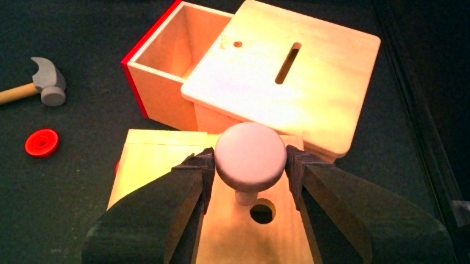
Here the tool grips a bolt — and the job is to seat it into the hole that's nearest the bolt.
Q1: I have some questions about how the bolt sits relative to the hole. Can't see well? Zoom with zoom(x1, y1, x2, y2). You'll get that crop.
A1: zoom(190, 140, 290, 240)
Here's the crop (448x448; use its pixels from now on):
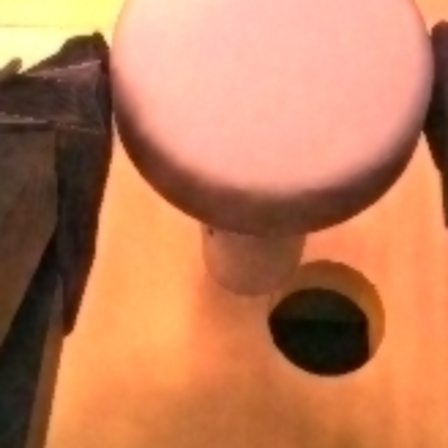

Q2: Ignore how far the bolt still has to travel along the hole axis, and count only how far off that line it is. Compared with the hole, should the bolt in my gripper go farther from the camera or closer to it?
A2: It should go closer to the camera.

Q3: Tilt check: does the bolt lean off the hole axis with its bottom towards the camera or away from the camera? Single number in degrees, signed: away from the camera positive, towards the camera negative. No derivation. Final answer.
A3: -1

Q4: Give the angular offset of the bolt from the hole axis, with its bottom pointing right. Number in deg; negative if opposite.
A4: 1

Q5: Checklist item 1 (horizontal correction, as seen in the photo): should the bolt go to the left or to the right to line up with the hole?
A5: Right

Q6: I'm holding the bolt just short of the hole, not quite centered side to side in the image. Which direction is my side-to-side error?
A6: Leftward.
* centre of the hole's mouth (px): [326, 316]
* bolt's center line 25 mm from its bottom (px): [259, 172]
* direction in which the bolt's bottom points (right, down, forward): [-0.01, 0.55, 0.83]
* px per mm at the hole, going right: 7.3
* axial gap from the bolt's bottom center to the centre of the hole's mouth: 7.2 mm
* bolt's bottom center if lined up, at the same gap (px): [331, 299]
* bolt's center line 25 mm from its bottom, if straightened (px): [261, 174]
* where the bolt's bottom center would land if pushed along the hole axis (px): [249, 267]
